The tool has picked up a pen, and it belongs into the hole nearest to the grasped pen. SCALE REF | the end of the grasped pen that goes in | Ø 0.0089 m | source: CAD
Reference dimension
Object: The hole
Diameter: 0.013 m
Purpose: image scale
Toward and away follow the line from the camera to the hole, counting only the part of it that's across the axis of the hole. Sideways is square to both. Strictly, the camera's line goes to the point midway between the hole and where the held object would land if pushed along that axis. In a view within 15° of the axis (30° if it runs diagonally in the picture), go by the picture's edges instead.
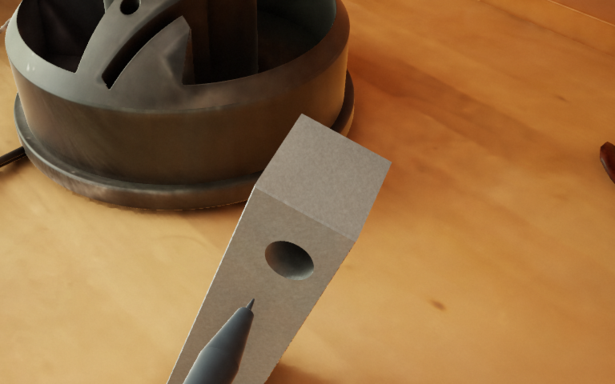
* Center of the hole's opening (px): [289, 260]
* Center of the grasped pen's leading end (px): [253, 298]
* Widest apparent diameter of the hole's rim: 53 px
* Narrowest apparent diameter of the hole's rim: 34 px
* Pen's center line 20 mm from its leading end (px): [218, 362]
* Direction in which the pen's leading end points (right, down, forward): [0.31, -0.56, 0.77]
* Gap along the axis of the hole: 16.5 mm
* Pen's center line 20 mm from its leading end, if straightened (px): [216, 366]
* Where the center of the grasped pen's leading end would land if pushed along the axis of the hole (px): [280, 251]
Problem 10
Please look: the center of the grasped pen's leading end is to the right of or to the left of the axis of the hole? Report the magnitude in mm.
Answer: Left, 3.0 mm
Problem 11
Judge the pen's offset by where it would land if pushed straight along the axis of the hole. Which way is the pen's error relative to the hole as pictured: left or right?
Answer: Left
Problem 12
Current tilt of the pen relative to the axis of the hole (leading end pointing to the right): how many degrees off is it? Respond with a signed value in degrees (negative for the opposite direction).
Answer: -0.2
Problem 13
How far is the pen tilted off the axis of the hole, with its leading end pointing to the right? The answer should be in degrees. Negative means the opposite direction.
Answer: -0.2
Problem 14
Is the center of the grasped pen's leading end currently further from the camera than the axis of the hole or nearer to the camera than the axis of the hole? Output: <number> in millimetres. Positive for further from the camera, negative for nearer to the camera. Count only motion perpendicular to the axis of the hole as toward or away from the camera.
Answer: -1.5
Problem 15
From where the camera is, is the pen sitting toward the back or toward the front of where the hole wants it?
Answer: front
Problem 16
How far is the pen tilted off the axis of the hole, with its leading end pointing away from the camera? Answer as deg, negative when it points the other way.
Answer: 4.2
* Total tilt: 4.2 deg
